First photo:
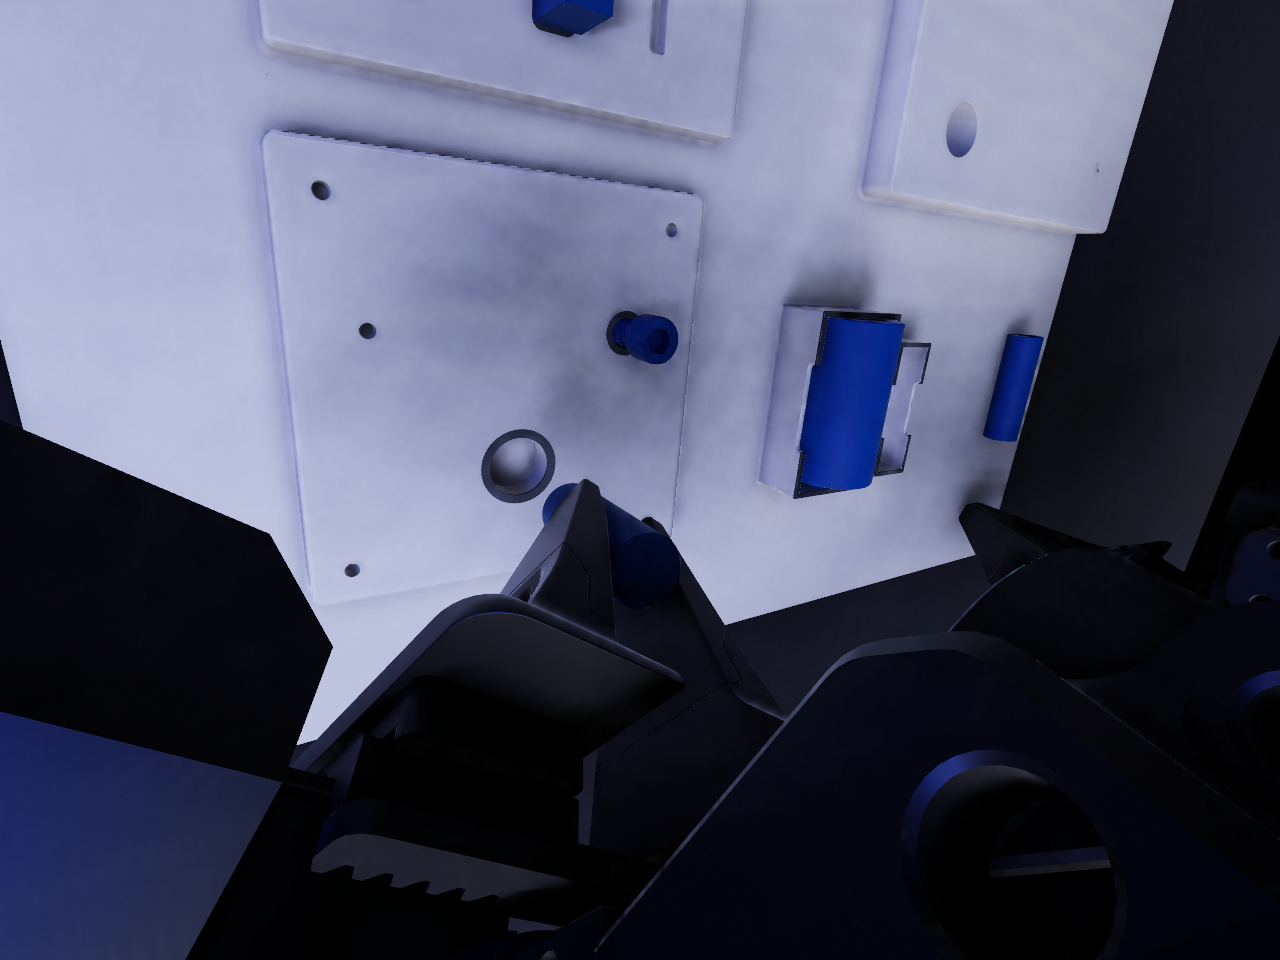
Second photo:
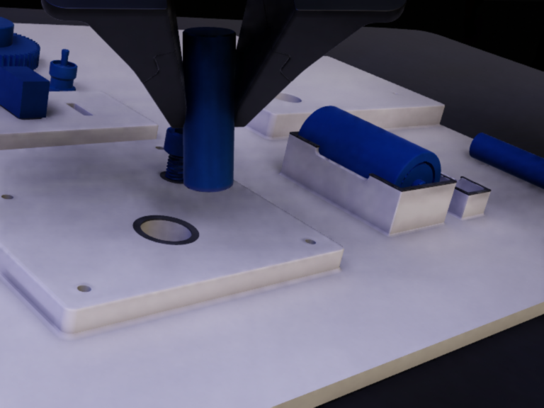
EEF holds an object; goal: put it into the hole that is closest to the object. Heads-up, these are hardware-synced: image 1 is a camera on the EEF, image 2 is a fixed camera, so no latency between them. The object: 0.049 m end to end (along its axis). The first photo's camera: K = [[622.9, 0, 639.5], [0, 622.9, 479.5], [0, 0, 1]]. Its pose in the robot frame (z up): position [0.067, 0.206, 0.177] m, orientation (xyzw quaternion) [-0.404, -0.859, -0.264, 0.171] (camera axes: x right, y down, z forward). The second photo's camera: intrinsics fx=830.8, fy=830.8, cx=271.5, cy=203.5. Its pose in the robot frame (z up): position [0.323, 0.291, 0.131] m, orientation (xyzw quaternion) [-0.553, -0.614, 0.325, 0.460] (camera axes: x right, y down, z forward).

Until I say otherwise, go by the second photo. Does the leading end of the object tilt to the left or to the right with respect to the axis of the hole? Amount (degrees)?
right, 10°

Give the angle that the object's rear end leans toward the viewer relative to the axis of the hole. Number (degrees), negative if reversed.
-1

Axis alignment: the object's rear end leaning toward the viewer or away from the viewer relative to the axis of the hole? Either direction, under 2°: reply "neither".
neither

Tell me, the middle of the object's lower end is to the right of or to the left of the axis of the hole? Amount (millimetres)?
right, 10.8 mm

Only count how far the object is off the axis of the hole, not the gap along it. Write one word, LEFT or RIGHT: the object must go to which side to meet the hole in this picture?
LEFT
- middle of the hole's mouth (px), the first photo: (519, 466)
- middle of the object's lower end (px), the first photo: (570, 511)
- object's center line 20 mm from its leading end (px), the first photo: (596, 532)
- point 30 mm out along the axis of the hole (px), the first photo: (562, 503)
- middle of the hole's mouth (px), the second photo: (166, 229)
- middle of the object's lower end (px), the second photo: (208, 184)
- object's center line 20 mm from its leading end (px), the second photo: (208, 124)
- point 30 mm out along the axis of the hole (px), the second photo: (181, 144)
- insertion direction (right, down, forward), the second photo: [-0.21, 0.91, 0.37]
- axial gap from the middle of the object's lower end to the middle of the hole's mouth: 18.8 mm
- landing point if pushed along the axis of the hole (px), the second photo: (198, 236)
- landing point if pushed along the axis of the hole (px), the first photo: (544, 489)
